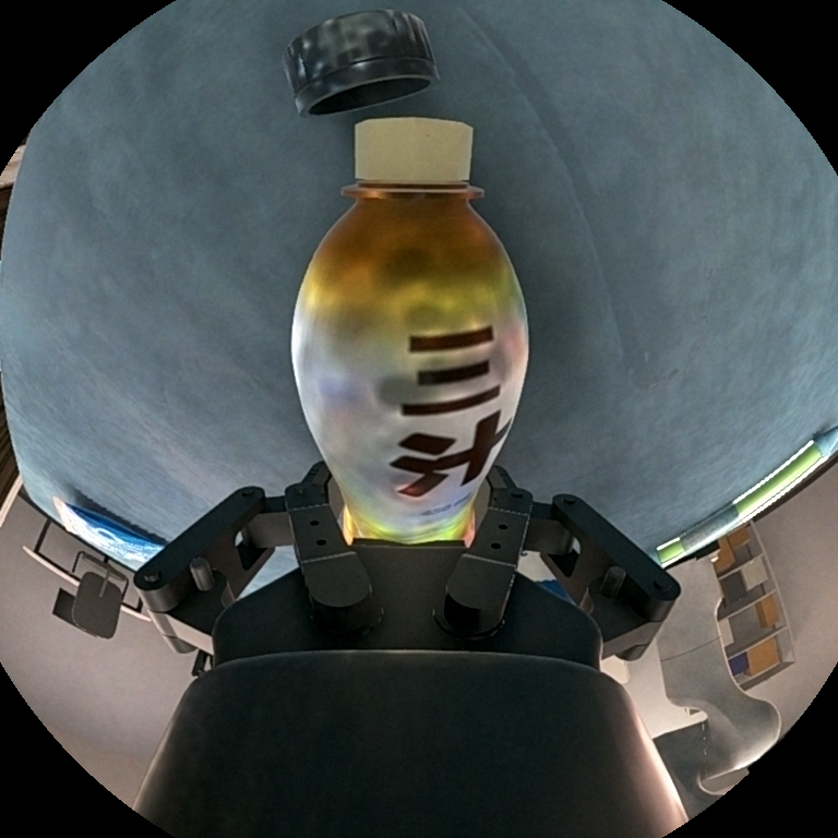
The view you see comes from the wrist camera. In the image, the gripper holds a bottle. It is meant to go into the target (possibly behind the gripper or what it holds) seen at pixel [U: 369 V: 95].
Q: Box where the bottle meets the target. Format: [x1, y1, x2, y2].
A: [140, 0, 630, 490]
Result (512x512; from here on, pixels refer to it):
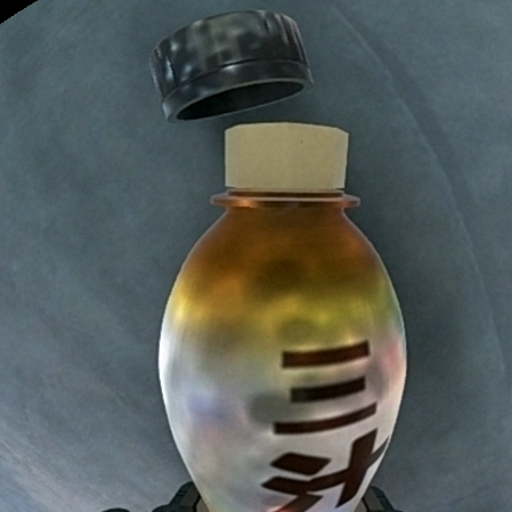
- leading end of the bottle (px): (287, 128)
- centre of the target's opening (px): (239, 100)
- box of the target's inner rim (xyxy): [176, 80, 303, 120]
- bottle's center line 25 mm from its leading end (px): (284, 235)
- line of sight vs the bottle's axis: 84 degrees
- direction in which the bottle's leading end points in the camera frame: [0.03, -0.71, -0.70]
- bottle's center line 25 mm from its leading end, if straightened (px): (310, 232)
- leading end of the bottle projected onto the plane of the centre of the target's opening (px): (277, 91)
